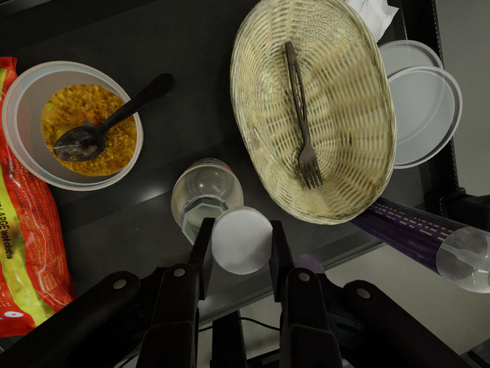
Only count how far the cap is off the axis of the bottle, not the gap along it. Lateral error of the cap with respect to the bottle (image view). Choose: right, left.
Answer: Right
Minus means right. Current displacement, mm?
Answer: -20.0 mm
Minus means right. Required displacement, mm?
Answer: 20.0 mm
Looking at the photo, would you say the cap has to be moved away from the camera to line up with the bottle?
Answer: No
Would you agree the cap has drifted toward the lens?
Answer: No
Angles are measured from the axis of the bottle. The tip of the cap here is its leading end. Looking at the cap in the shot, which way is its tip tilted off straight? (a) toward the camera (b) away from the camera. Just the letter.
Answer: b
